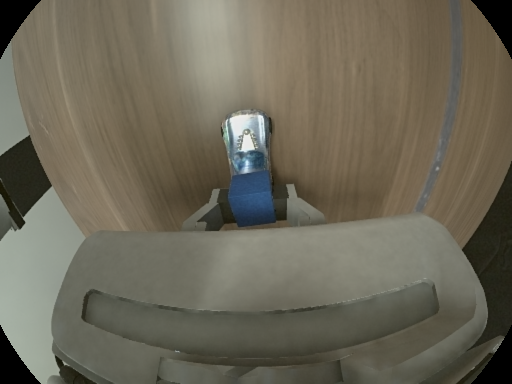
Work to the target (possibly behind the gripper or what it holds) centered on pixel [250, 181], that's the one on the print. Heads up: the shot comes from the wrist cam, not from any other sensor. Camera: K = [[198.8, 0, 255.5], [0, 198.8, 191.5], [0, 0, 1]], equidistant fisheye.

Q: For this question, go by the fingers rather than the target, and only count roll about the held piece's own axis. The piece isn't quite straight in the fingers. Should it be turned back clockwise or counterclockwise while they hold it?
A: It should be turned back clockwise, 6 degrees.
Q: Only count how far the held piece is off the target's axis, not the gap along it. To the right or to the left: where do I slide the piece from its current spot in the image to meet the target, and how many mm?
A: To the left, 2.1 mm
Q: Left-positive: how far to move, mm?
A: 2.1 mm
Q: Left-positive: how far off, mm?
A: -2.1 mm
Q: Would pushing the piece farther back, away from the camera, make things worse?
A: Yes
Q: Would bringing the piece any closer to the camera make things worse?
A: No
